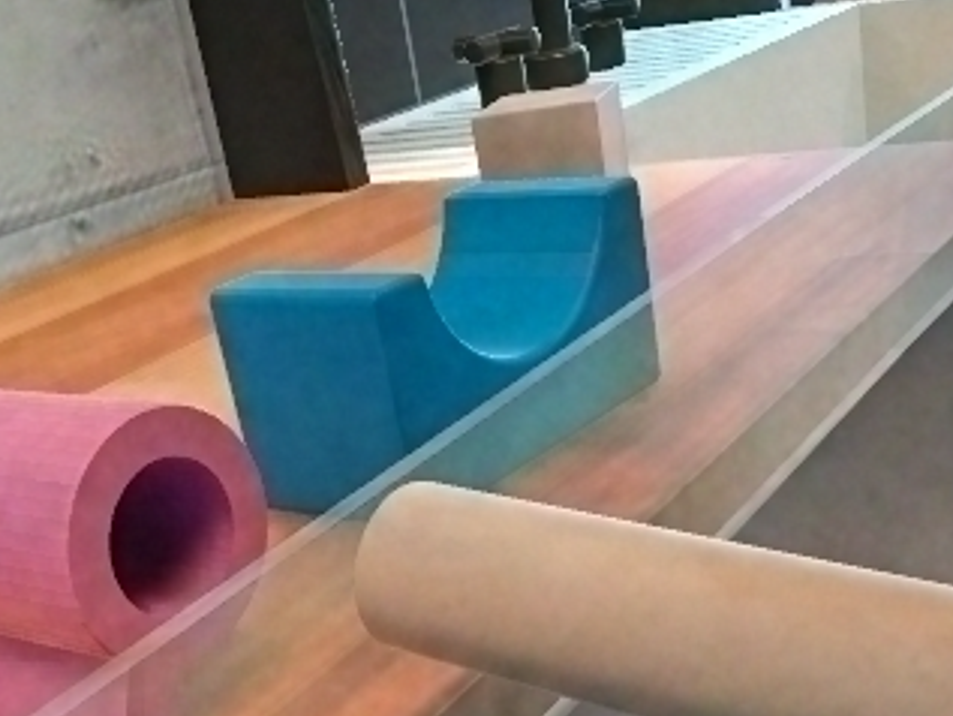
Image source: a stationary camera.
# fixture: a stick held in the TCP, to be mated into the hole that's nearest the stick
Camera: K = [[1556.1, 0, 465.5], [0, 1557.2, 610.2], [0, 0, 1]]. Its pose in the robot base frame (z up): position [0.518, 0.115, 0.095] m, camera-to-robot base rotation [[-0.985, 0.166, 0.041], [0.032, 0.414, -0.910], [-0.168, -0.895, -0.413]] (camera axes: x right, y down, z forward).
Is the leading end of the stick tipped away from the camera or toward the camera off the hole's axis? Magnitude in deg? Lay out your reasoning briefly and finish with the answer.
If it were straight, the stick would be seen about 51° from end-on
It's seen about 52° from end-on
Its back end leans 52 - 51 = 1° away from the camera, so its leading end points toward the camera
Answer: Toward, 1 deg
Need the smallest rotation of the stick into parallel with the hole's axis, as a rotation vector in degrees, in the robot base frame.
[3, 3, 1]
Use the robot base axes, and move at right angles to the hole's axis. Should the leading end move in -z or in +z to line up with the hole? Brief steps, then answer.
Move down in the image ≈ 0.7 mm, along [0.31, 0.38, -0.87]
Move away from the camera ≈ -2.5 mm, along [-0.54, -0.68, -0.49]
z: 0.7 × -0.87 + -2.5 × -0.49 = 0.6 mm
Answer: +z
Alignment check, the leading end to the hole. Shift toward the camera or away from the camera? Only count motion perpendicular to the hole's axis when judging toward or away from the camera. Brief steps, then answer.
Leading end at (407, 564), hole at (174, 537)
Gap along the axis ≈ 27.6 mm
Pushed straight in, it lands at (193, 533)
Its miss has a component of 19.0 px away from the camera
Scale that way ≈ 7.61 px/mm
Offset = 19.0 / 7.61 = 2.5 mm
Answer: Toward
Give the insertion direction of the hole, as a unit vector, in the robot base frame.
[0.78, -0.62, 0.00]
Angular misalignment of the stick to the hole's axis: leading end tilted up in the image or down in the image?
Up
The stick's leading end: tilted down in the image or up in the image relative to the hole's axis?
Up
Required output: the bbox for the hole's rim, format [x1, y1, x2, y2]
[109, 456, 233, 618]
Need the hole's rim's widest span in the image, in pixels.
162 px
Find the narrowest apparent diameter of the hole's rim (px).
123 px
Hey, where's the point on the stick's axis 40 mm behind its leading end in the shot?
(824, 665)
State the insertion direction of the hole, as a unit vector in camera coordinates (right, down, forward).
[-0.79, -0.13, 0.60]
